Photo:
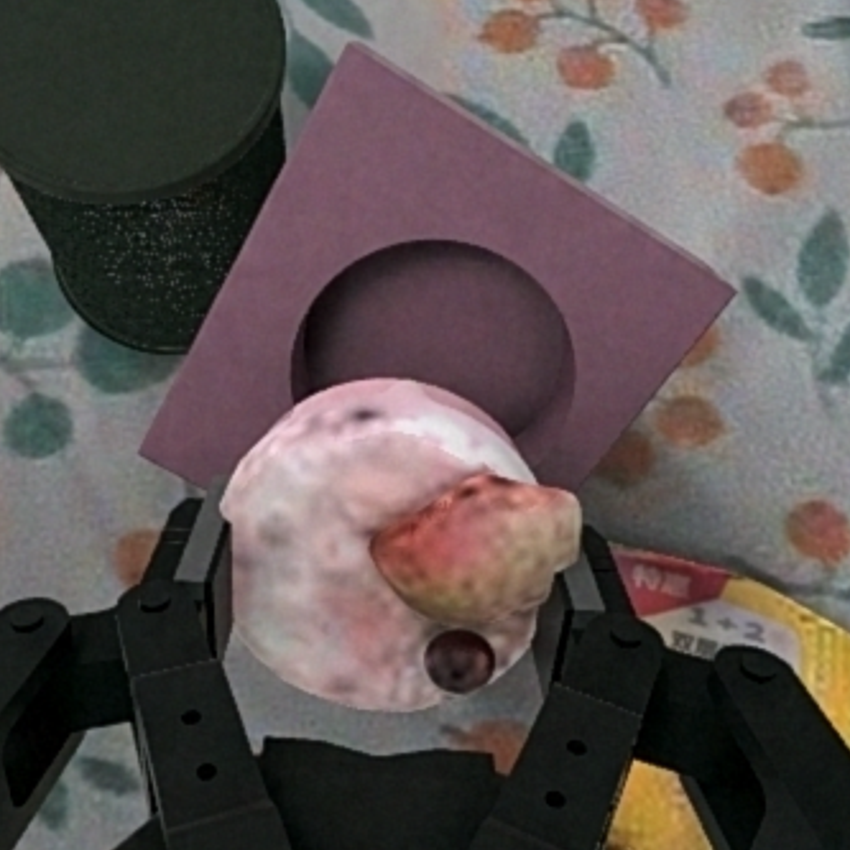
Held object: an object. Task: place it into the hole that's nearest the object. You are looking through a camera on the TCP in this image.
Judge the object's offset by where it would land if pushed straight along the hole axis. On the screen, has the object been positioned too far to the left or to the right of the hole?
It has been positioned too far to the left.
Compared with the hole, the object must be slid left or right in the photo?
Right
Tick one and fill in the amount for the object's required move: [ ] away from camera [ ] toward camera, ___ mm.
Toward camera, 16.5 mm
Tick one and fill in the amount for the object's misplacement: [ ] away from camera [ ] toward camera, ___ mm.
Away from camera, 16.5 mm
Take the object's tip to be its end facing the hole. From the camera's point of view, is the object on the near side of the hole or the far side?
The far side.
